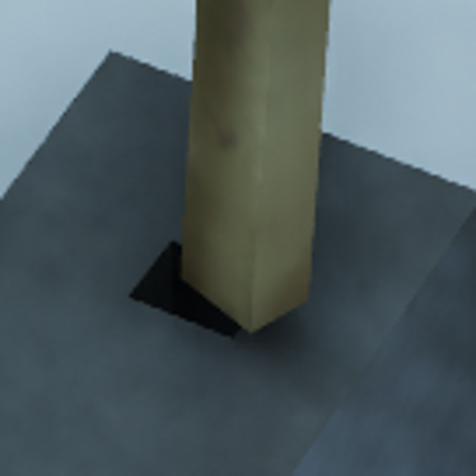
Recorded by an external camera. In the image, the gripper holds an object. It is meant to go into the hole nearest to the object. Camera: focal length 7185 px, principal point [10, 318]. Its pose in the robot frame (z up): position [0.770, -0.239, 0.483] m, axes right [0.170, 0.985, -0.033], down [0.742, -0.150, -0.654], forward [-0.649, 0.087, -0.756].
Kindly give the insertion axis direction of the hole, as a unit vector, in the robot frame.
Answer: [0.00, 0.00, -1.00]
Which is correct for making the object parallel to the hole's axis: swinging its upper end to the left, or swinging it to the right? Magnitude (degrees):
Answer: left, 3 deg
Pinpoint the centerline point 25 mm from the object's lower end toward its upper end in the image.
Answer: [258, 63]
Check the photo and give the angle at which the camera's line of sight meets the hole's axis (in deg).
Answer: 41 deg
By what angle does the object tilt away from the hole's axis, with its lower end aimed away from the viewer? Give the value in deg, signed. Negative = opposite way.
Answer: -4
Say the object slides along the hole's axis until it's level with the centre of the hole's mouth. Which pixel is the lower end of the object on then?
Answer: [244, 307]
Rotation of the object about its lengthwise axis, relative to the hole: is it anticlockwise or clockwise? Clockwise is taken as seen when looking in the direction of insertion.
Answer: clockwise
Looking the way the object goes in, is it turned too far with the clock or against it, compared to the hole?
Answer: With it
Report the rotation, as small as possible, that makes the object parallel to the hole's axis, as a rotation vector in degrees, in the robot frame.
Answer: [4, 3, 0]
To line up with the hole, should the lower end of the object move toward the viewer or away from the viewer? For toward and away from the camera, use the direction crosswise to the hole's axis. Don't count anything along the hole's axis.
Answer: away
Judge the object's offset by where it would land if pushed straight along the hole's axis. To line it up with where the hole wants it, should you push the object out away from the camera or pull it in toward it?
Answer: Push out
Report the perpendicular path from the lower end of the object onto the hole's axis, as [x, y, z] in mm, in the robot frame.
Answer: [-2.6, -3.0, 0.0]
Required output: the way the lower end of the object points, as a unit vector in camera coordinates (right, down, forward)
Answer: [-0.02, 0.70, 0.71]
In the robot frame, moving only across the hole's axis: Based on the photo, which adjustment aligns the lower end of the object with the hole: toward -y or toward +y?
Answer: -y
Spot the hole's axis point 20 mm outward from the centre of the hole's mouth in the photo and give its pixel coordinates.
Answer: [198, 122]
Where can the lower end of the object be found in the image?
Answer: [244, 290]
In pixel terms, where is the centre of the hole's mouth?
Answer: [201, 289]
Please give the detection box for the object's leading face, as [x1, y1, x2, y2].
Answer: [180, 244, 307, 336]
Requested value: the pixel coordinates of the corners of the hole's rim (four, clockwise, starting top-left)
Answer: [169, 239], [276, 281], [235, 339], [127, 297]
